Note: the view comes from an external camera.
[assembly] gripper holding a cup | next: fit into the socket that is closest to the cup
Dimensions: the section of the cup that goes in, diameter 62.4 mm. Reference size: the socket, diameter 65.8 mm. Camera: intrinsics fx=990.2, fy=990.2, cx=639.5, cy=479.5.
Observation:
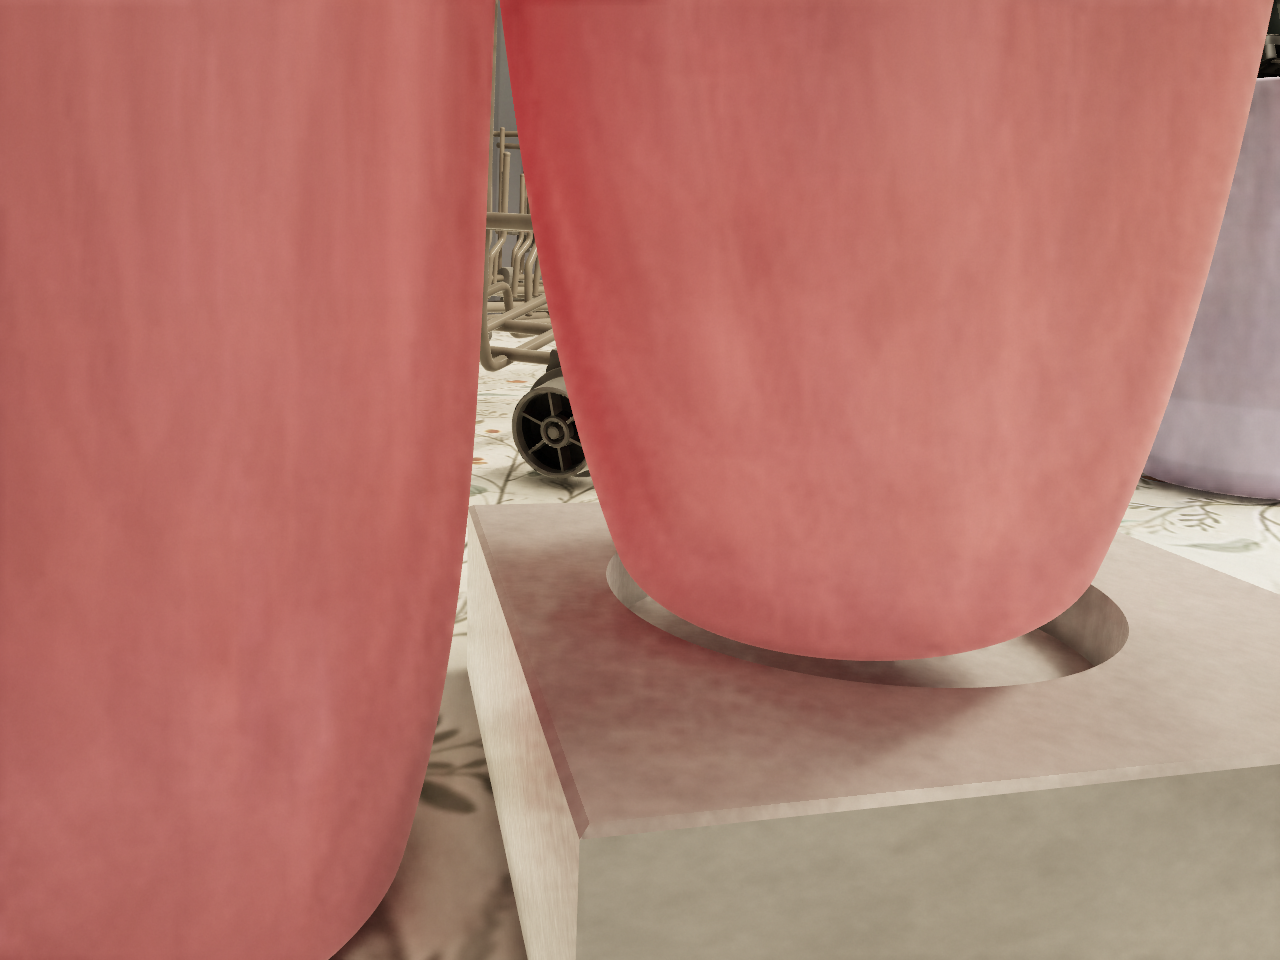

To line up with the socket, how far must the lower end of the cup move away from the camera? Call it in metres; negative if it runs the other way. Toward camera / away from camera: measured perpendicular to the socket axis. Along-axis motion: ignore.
0.0030
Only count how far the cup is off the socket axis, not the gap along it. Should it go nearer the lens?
No
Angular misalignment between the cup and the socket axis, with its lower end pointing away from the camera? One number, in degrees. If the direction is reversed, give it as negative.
10
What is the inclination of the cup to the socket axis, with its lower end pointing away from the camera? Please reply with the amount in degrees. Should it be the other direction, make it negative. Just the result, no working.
10
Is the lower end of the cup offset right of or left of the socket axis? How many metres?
0.0015 m left
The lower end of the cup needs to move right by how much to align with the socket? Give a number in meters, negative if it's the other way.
0.0015
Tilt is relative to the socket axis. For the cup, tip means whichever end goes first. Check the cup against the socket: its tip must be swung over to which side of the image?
Left
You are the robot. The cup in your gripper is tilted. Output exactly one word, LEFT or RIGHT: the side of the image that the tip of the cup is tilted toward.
RIGHT
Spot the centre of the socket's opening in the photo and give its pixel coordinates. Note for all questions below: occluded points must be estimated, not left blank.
(854, 581)
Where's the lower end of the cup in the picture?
(845, 552)
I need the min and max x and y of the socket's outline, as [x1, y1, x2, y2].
[606, 516, 1128, 687]
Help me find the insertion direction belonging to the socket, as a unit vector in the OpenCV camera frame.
[-0.04, 0.97, 0.22]
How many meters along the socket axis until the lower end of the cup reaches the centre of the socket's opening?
0.0046 m
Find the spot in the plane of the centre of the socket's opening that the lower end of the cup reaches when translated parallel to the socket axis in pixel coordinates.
(842, 587)
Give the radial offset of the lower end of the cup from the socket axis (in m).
0.0034
